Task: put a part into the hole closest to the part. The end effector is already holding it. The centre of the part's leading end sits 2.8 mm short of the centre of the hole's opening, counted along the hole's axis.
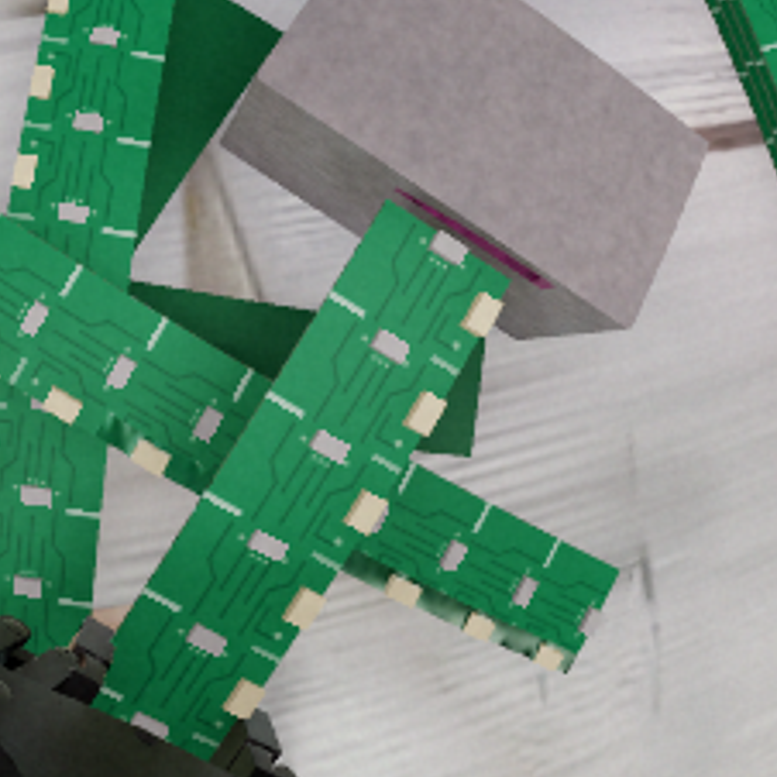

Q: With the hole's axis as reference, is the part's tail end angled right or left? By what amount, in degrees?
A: 1 degree left
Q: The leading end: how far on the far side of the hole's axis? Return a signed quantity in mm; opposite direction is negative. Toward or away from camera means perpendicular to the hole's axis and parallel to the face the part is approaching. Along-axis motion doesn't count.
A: -0.5
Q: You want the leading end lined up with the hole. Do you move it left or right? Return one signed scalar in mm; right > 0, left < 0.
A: +4.1
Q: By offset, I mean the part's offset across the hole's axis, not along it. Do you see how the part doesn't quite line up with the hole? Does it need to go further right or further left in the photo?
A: It needs to go further right.
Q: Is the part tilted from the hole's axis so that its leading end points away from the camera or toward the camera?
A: toward
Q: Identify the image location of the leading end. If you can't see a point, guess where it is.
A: (451, 239)
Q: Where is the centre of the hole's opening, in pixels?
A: (475, 238)
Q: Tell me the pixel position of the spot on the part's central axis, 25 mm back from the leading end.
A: (388, 347)
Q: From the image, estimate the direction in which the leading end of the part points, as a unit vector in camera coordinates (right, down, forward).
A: [0.52, -0.82, 0.23]
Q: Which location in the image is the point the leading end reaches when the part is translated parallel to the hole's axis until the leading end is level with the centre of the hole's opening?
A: (458, 227)
